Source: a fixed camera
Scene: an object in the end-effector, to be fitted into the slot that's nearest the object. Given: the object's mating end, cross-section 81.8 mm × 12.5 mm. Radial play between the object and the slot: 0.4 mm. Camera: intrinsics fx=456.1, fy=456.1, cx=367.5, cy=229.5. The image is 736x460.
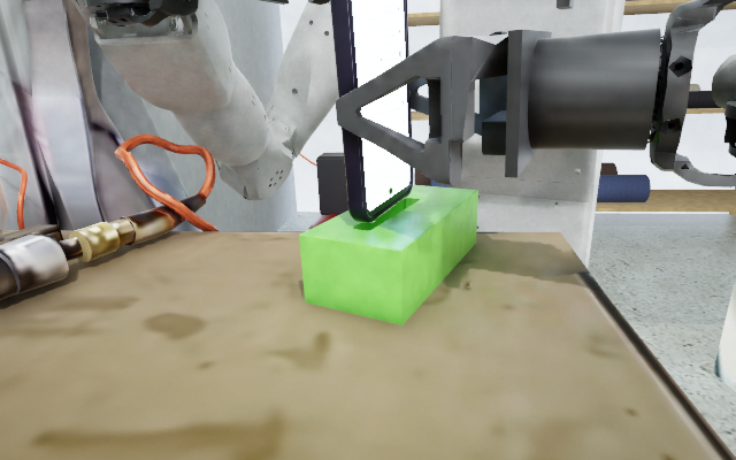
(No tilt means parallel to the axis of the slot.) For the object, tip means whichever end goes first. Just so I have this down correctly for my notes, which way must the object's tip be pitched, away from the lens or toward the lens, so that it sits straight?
Toward

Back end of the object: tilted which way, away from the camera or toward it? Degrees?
Toward the camera, 3°

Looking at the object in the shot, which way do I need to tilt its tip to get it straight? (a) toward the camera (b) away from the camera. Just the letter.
a

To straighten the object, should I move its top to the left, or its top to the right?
Top to the right

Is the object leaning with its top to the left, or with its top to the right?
Top to the left

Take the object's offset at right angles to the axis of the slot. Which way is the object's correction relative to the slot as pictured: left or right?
Right
